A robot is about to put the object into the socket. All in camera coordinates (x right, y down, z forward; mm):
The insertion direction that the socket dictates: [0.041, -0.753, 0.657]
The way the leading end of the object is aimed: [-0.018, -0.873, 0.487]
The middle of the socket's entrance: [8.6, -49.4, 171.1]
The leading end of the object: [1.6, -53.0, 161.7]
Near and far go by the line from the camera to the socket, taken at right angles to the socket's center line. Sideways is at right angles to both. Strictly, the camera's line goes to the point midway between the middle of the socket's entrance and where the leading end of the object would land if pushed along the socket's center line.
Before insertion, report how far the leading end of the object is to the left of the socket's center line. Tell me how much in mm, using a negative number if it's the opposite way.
6.9

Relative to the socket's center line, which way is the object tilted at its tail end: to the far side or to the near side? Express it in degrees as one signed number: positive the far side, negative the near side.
11.9

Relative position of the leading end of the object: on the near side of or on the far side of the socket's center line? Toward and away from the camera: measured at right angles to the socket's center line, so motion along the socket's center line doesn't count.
near side

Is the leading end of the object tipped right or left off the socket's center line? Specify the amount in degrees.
left, 3.5°
